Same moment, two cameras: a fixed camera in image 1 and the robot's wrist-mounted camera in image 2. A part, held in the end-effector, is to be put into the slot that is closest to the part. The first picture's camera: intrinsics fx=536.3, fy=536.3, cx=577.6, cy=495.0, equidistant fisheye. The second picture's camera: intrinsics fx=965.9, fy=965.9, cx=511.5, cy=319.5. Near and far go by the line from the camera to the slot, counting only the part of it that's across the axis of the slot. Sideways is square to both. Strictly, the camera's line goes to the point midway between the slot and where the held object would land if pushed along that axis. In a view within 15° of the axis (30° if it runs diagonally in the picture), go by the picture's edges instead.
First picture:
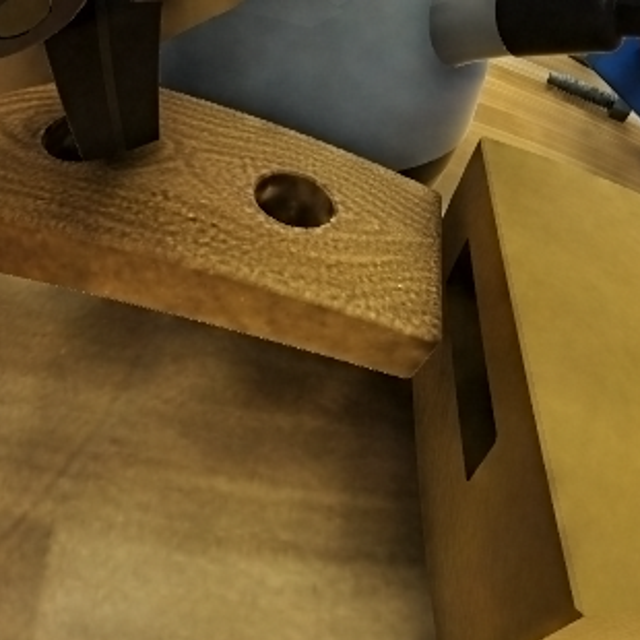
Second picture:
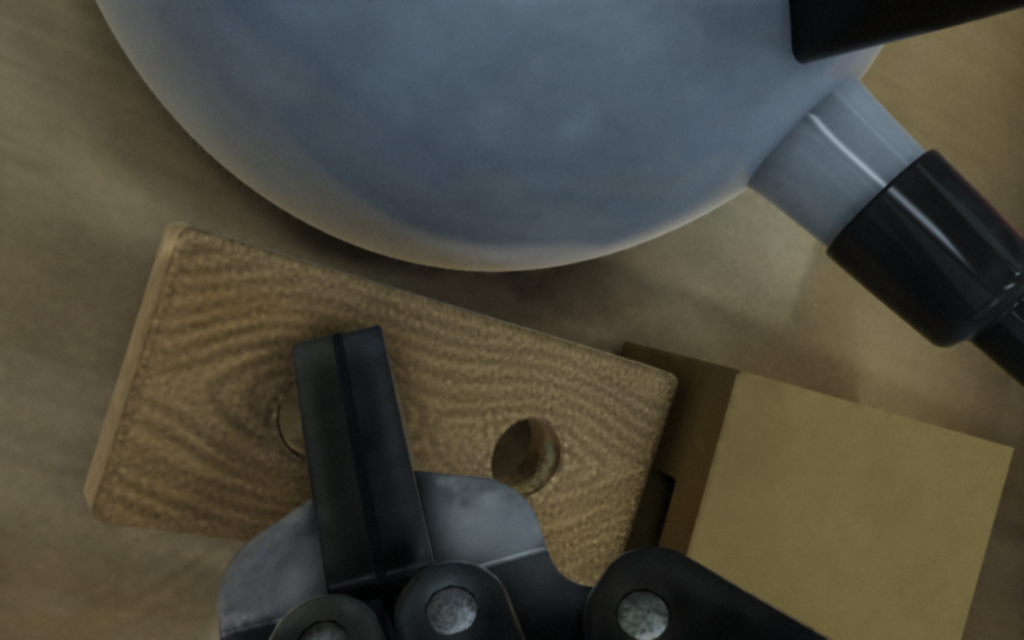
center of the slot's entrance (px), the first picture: (465, 344)
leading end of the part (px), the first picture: (428, 275)
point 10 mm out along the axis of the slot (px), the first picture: (401, 334)
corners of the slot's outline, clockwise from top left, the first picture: (468, 235), (497, 439), (466, 484), (445, 283)
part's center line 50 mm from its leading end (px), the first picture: (150, 182)
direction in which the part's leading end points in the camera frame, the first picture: [0.73, 0.16, 0.66]
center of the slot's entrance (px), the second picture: (630, 581)
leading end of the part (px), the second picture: (630, 475)
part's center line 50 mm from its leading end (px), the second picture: (389, 423)
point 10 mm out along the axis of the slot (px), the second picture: (582, 572)
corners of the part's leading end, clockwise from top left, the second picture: (646, 364), (682, 377), (613, 591), (580, 568)
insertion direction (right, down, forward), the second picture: [0.90, 0.25, 0.34]
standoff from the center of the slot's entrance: 0.0043 m
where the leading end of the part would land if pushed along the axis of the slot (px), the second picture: (650, 480)
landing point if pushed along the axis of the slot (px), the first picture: (451, 280)
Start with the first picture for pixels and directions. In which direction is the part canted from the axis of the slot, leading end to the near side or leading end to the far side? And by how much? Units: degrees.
far side, 7.1°
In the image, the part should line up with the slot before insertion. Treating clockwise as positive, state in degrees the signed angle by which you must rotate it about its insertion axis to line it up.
-2.0°
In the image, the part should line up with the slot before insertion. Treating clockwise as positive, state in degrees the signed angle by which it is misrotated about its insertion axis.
+2.0°
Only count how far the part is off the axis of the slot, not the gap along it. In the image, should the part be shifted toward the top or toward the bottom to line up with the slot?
Toward the bottom
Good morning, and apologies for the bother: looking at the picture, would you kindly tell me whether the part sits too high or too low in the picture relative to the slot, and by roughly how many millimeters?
Too high, by 9.8 mm
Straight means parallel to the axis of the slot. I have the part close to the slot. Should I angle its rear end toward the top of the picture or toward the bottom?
Bottom
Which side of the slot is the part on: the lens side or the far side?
the far side
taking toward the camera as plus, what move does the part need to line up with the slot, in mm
+15.7 mm
